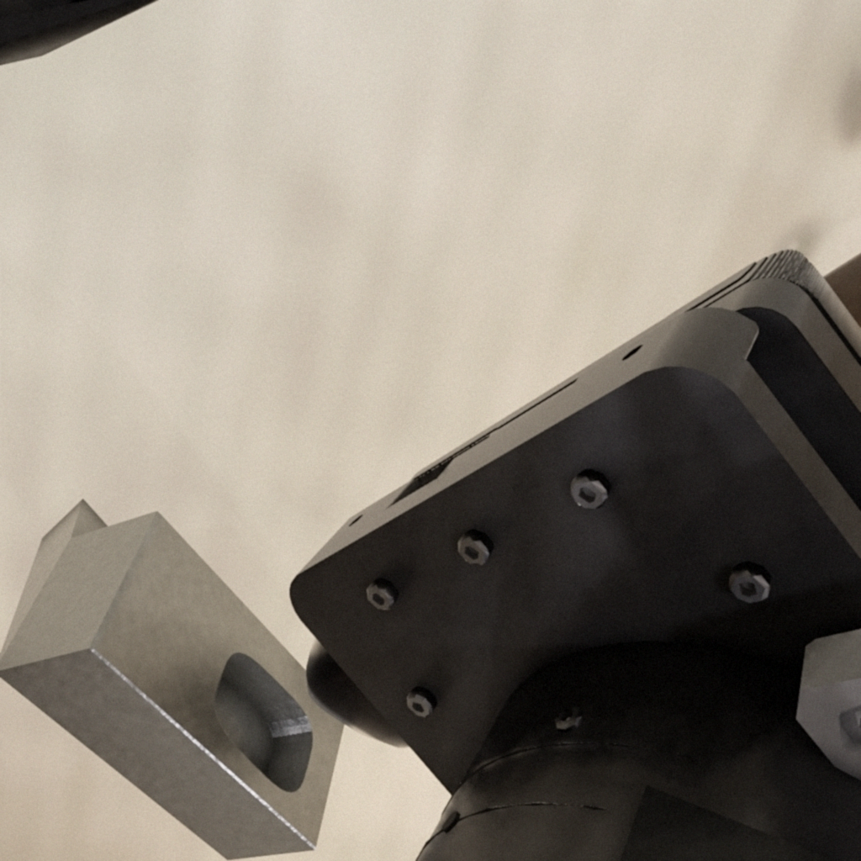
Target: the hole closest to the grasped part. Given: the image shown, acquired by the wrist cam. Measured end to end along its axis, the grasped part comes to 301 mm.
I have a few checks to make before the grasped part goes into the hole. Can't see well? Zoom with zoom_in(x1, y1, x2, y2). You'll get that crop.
zoom_in(170, 541, 490, 861)
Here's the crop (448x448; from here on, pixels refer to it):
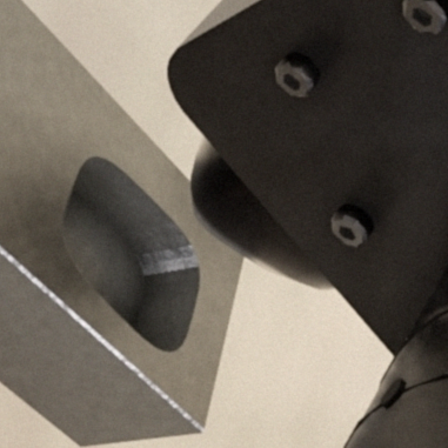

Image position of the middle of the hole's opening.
(135, 253)

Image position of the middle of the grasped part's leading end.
(246, 222)

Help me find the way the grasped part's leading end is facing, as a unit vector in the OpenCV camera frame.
[-0.66, 0.50, 0.57]

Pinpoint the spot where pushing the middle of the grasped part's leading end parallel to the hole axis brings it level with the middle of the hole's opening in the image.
(189, 232)

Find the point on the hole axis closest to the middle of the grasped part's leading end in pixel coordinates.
(195, 242)

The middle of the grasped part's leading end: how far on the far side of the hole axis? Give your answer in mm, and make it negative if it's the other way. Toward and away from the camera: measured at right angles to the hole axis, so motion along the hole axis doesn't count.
18.4

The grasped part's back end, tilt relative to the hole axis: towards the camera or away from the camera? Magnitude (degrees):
towards, 17°

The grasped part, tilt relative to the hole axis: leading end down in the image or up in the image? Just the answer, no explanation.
down

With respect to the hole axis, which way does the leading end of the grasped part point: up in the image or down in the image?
down
